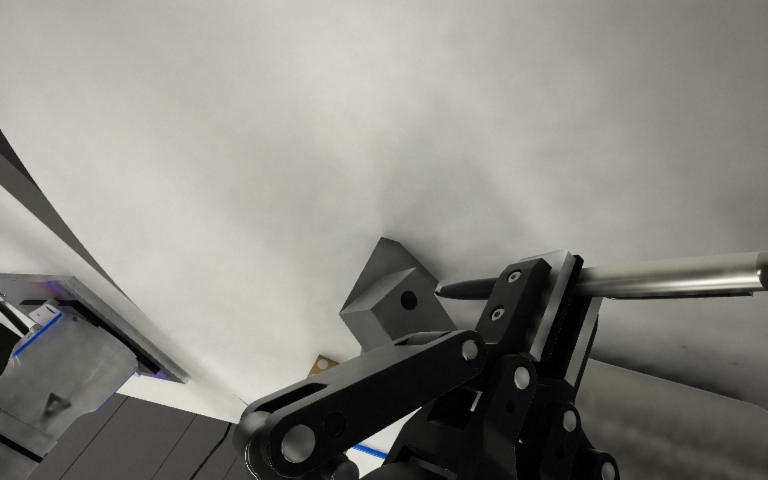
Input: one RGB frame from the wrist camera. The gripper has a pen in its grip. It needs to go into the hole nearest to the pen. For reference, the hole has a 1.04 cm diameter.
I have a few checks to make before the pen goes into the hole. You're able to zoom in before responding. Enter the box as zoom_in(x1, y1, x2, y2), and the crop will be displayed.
zoom_in(380, 240, 500, 360)
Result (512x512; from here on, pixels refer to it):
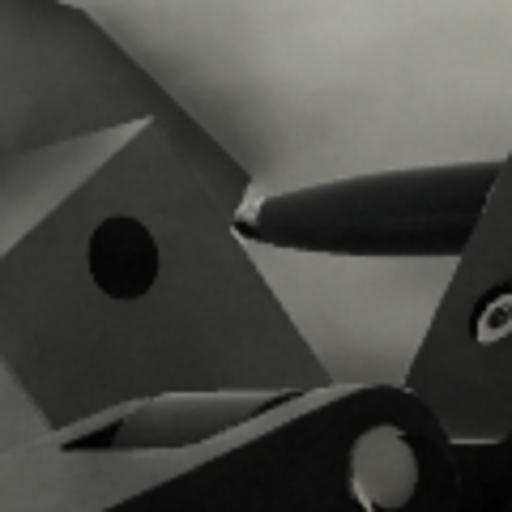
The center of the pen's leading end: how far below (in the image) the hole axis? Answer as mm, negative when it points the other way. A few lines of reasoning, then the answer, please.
Leading end at (243, 222), hole at (123, 258)
Gap along the axis ≈ 22.8 mm
Pushed straight in, it lands at (132, 242)
Its miss has a component of 13.8 px toward the top of the picture
Scale that way ≈ 8.19 px/mm
Offset = 13.8 / 8.19 = 1.7 mm
Answer: -1.7
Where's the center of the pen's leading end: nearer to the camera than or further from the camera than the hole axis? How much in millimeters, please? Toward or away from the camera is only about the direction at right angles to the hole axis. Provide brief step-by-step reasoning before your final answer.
Leading end at (243, 222), hole at (123, 258)
Gap along the axis ≈ 22.8 mm
Pushed straight in, it lands at (132, 242)
Its miss has a component of 10.9 px further from the camera
Scale that way ≈ 6.71 px/mm
Offset = 10.9 / 6.71 = 1.6 mm
Answer: further, 1.6 mm
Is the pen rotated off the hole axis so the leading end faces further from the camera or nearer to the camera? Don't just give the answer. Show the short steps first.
If it were straight, the pen would be seen about 38° from end-on
It's seen about 35° from end-on
Its rear end leans 38 - 35 = 3° nearer to the camera, so its leading end points further from the camera
Answer: further
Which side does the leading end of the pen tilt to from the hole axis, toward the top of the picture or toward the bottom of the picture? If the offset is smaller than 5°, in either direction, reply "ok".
ok
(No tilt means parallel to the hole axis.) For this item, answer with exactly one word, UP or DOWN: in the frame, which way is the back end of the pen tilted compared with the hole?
DOWN
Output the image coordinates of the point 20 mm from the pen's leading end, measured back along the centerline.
(354, 215)
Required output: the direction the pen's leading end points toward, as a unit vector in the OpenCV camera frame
[-0.46, 0.14, 0.87]
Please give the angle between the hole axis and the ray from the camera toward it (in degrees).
34°
